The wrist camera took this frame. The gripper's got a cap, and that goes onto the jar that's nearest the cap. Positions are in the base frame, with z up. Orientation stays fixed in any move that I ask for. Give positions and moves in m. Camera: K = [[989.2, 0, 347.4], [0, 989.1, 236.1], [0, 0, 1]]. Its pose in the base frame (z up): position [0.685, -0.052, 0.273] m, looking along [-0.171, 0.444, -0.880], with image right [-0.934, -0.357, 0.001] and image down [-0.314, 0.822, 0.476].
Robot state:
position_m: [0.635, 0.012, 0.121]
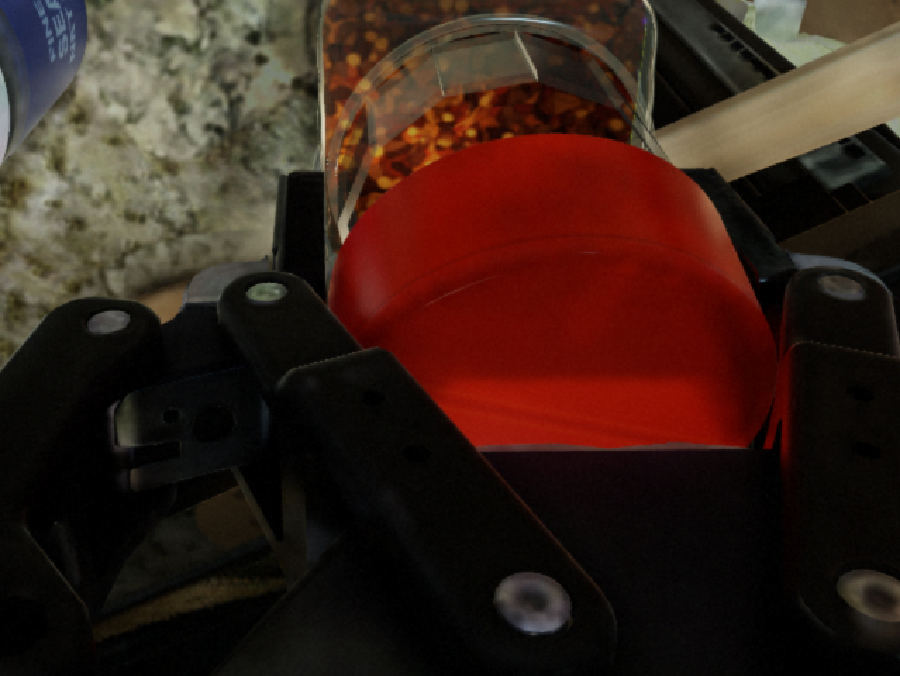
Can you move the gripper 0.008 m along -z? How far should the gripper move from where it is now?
[0.000, 0.000, -0.008]
